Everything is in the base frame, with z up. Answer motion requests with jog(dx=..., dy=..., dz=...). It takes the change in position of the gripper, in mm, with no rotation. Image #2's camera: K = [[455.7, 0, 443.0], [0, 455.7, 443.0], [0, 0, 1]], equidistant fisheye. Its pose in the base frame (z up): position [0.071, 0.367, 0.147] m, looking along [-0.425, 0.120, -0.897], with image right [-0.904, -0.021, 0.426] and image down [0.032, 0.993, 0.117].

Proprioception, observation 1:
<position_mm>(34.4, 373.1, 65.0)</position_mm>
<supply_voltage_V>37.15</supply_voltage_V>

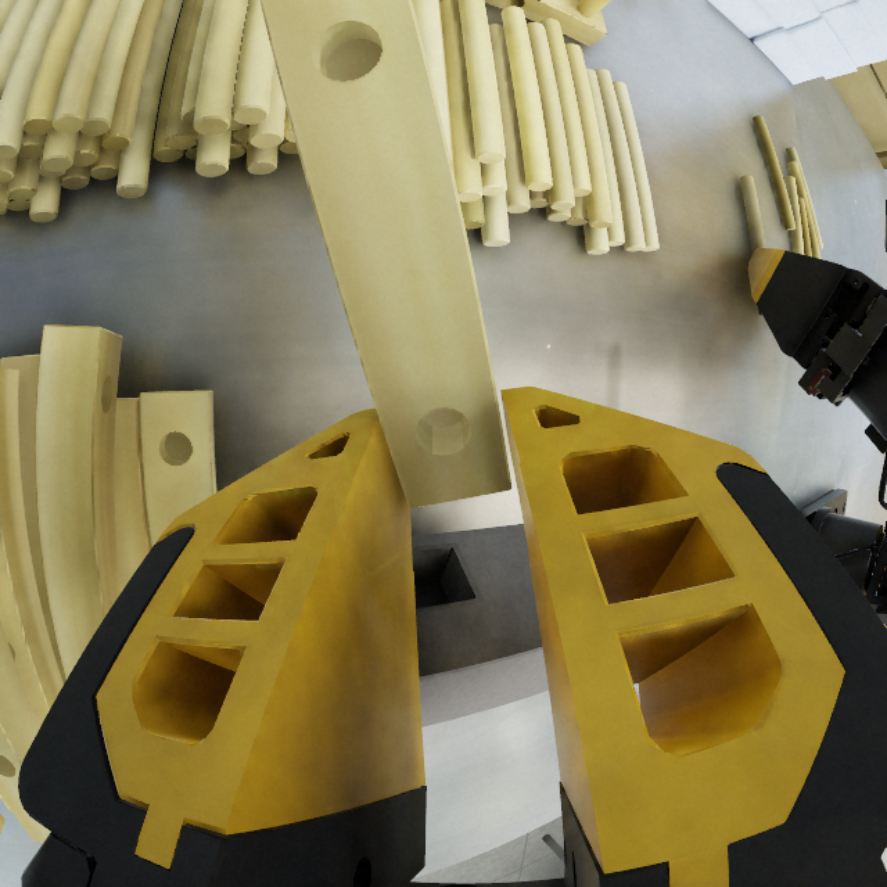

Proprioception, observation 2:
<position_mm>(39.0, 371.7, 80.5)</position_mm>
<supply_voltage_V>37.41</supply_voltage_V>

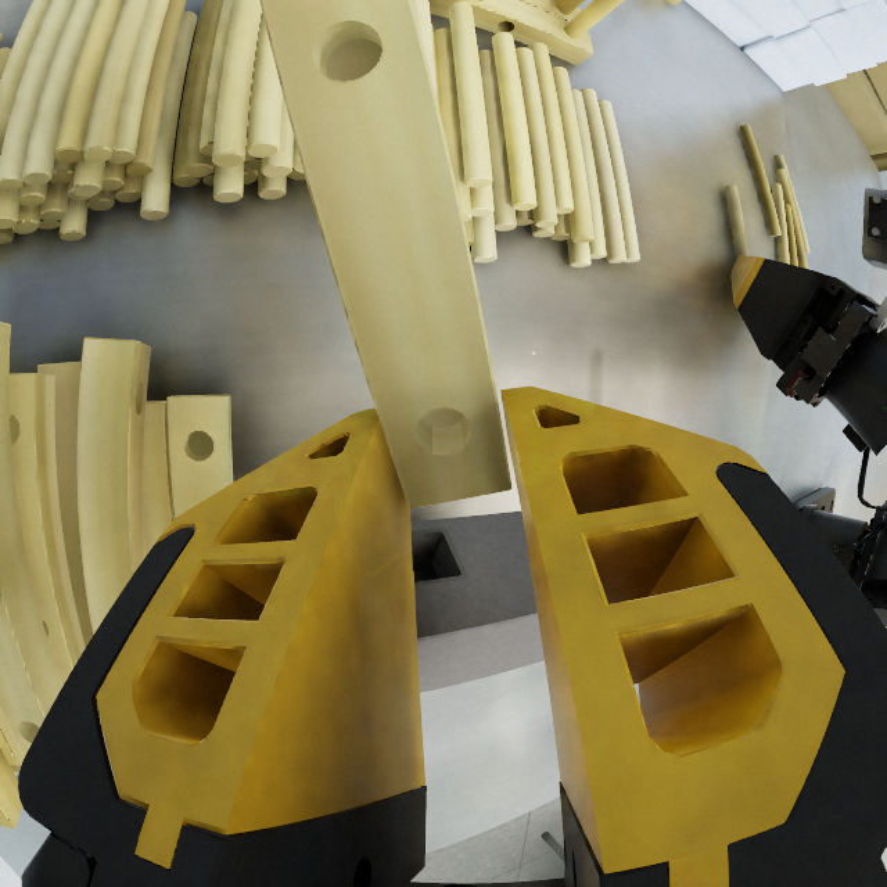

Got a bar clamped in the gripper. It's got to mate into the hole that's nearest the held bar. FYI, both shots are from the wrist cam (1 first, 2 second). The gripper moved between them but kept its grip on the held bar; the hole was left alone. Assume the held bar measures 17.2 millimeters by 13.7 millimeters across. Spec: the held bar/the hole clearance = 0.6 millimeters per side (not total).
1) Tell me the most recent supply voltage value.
37.41 V

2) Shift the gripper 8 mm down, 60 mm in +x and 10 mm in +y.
jog(dx=60.0, dy=10.0, dz=-8.0)

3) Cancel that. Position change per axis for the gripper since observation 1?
(4.6, -1.4, 15.5)
